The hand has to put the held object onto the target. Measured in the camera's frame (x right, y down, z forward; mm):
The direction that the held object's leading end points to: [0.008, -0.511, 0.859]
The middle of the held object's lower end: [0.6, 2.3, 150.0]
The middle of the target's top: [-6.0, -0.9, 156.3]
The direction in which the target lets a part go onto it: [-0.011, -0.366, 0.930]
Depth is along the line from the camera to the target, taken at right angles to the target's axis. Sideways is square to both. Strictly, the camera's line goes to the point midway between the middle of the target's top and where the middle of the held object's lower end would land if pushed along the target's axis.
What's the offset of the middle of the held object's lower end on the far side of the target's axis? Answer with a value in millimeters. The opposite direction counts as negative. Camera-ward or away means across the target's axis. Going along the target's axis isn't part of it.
1
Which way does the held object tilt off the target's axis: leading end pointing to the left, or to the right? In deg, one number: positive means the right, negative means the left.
1
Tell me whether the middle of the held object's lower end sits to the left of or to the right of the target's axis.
right
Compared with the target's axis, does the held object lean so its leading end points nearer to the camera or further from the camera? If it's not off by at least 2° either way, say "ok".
nearer
